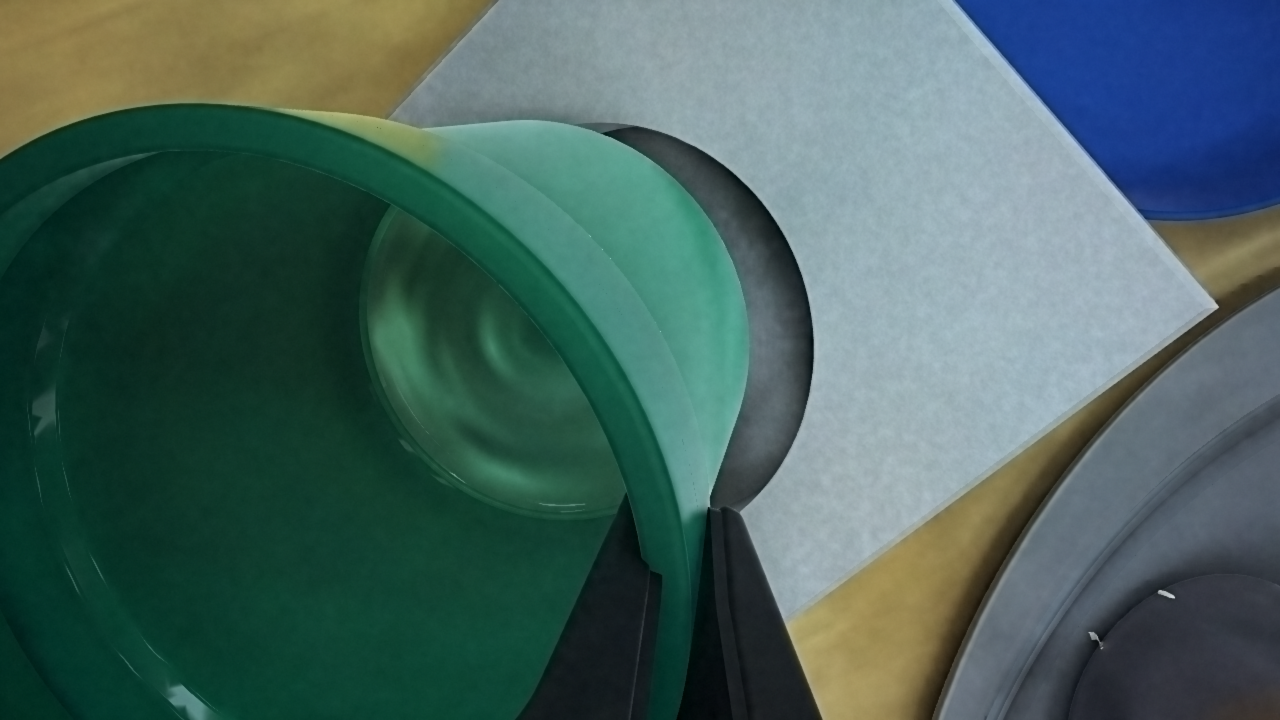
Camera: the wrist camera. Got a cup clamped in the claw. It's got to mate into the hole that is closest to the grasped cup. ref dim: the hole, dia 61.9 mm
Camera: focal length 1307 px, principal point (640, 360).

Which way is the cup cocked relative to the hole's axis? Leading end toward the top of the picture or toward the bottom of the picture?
up
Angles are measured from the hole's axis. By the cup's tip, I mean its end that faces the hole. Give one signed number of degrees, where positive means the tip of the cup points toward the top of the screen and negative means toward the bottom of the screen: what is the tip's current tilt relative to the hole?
8
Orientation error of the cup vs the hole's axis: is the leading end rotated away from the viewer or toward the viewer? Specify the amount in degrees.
away, 2°
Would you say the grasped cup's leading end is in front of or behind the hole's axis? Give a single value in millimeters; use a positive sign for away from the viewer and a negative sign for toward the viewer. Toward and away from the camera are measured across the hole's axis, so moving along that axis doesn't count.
4.6
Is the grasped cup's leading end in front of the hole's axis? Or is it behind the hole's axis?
behind
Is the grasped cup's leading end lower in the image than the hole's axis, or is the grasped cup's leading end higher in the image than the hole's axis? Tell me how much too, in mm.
higher, 4.1 mm
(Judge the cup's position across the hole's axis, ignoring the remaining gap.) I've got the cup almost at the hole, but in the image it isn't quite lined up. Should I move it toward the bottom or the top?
bottom
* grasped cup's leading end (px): (547, 329)
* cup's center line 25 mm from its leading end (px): (482, 380)
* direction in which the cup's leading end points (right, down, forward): [0.26, -0.27, 0.93]
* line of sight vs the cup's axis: 24°
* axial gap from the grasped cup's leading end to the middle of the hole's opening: 5.2 mm
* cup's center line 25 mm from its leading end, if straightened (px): (465, 355)
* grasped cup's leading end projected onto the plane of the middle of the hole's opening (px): (562, 325)
